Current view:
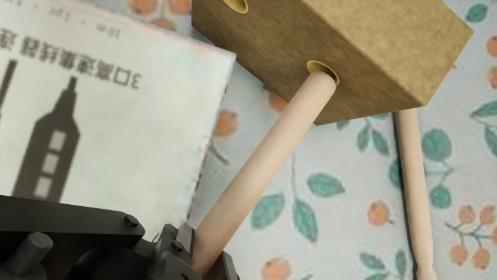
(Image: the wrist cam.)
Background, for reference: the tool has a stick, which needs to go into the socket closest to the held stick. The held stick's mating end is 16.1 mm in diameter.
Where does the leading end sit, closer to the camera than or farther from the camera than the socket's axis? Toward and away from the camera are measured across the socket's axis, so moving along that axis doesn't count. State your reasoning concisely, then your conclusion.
Leading end at (326, 77), socket at (322, 73)
Gap along the axis ≈ 1.8 mm
Pushed straight in, it lands at (328, 75)
Its miss has a component of 1.9 px closer to the camera
Scale that way ≈ 0.82 px/mm
Offset = 1.9 / 0.82 = 2.3 mm
Answer: closer
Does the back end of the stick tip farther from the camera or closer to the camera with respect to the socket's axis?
closer
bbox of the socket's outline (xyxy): [308, 62, 337, 84]
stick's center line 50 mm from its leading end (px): (273, 150)
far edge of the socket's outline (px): (318, 79)
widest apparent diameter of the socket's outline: 33 px
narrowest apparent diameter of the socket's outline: 15 px
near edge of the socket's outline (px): (327, 67)
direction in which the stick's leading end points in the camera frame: [0.59, -0.78, 0.21]
